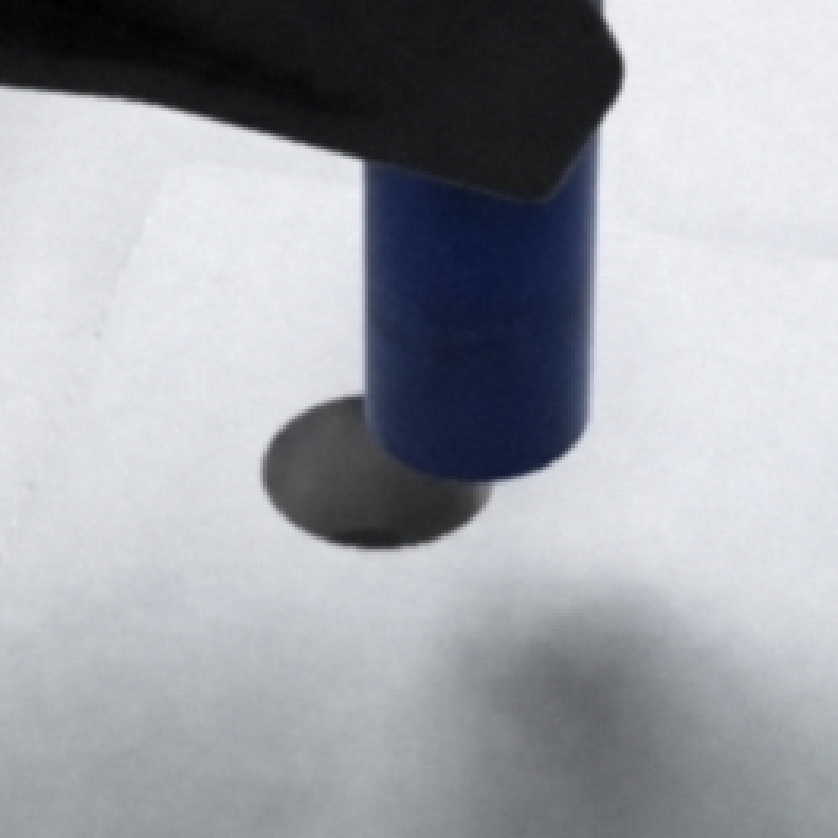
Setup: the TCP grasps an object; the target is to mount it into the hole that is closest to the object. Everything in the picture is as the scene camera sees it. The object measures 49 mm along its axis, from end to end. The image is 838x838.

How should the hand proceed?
Move the object 6.9 mm to the left and 9.2 mm away from the viewer. Then guide it straight in.
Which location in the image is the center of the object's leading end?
[477, 412]
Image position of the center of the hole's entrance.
[379, 469]
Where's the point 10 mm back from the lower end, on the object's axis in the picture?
[479, 301]
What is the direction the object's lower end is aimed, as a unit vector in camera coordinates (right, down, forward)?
[-0.02, 0.77, 0.64]
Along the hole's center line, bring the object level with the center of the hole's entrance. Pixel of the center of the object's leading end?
[476, 556]
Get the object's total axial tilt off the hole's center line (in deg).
1
